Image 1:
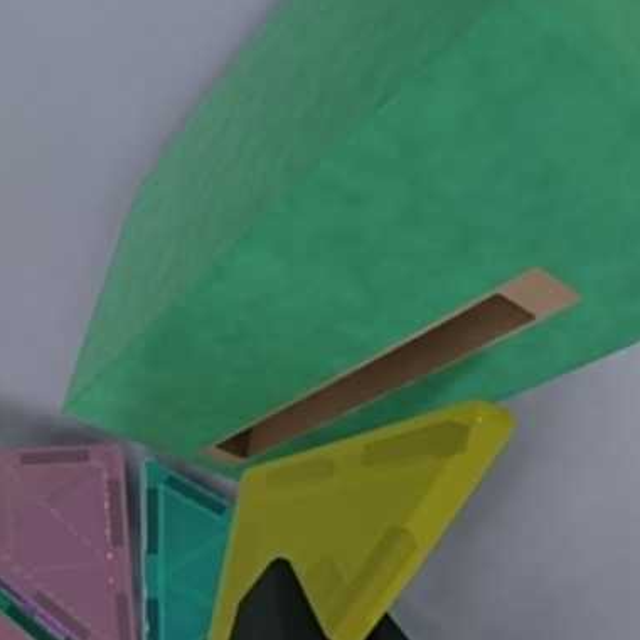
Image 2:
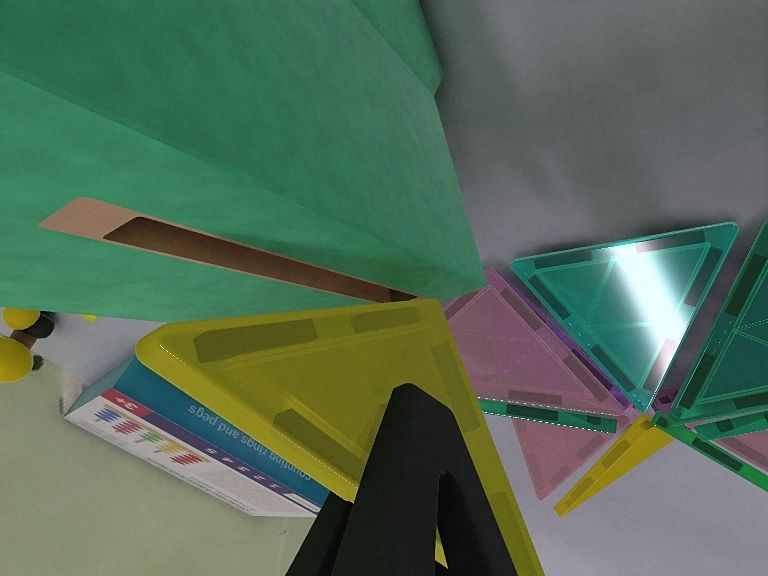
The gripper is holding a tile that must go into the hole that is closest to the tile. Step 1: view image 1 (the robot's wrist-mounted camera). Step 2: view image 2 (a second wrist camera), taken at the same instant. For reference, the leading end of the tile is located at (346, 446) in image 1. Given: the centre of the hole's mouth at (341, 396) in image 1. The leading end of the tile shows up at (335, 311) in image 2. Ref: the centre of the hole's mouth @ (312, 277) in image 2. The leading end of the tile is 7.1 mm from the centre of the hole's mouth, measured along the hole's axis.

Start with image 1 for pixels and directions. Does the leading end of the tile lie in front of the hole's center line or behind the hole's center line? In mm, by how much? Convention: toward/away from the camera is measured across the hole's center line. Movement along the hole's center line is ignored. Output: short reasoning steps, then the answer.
Image 1: leading end at (346, 446), hole at (341, 396)
Image 2: leading end at (335, 311), hole at (312, 277)
Let g be the gap along the axis, d the offset away from image 1's camera, and s the offset to the right in image 1
s ≈ 1.8 mm
In image 1 it looks 7.4 mm out along the axis: 0.89 g + 0.45 d = 7.4
In image 2 it looks 2.8 mm across the axis (right is positive): 0.92 d + 0.39 s = 2.8
Solving: g = 7.2 mm, d = 2.3 mm
So: 2.3 mm behind
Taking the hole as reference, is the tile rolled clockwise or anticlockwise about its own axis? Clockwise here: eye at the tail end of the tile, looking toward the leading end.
Anticlockwise
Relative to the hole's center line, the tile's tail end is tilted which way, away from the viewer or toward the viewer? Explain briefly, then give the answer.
If it were straight, the tile would be seen about 67° from end-on
It's seen about 76° from end-on
Its tail end leans 76 - 67 = 9° away from the viewer, so its leading end points toward the viewer
So: Away
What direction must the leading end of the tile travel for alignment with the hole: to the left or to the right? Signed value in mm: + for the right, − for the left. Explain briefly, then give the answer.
Leading end at (346, 446), hole at (341, 396)
Gap along the axis ≈ 7.1 mm
Pushed straight in, it lands at (352, 404)
Its miss has a component of 12.0 px to the right
Scale that way ≈ 6.49 px/mm
Offset = 12.0 / 6.49 = 1.8 mm
So: -1.8
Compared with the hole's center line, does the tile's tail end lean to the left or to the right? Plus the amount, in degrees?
1° left
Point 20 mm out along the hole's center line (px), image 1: (321, 520)
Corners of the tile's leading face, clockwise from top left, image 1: (242, 468), (478, 394), (515, 408), (268, 475)
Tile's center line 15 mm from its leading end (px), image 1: (329, 544)
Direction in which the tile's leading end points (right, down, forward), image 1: [0.20, -0.93, 0.31]
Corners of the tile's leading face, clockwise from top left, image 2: (132, 338), (158, 322), (437, 297), (418, 305)
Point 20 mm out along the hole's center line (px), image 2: (333, 388)
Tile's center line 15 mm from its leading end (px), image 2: (363, 394)
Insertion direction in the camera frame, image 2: [-0.21, -0.94, 0.27]
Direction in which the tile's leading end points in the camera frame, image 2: [-0.34, -0.92, 0.18]
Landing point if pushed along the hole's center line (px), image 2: (327, 273)
